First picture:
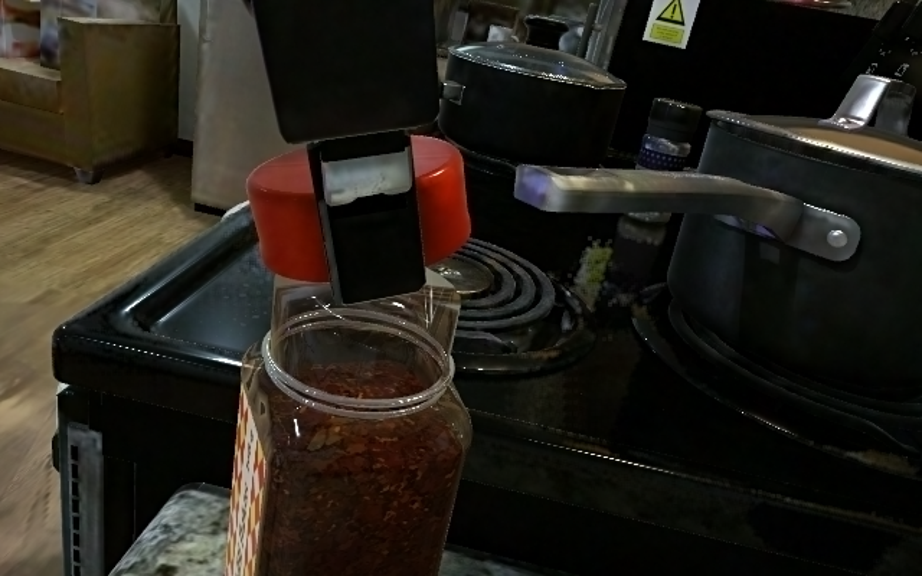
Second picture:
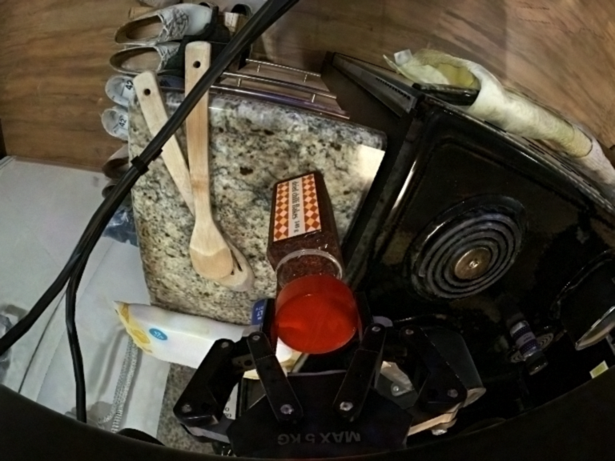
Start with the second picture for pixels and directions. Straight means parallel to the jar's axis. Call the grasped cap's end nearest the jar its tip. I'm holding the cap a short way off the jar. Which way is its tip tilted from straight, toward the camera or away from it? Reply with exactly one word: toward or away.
away

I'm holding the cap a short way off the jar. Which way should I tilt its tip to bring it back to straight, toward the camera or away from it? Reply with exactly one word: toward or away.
toward

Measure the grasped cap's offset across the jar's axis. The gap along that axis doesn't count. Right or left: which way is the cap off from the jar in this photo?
It's off to the right.

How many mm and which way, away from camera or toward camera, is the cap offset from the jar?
2 mm toward the camera.
